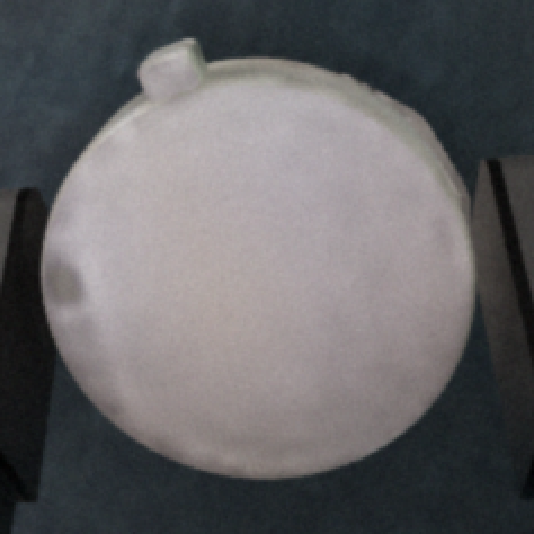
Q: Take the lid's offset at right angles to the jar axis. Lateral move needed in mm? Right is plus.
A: 6 mm
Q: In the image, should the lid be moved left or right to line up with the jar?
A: Right
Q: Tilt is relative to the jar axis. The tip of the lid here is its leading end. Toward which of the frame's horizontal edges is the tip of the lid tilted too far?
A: Toward the top edge
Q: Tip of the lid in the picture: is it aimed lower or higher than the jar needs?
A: higher
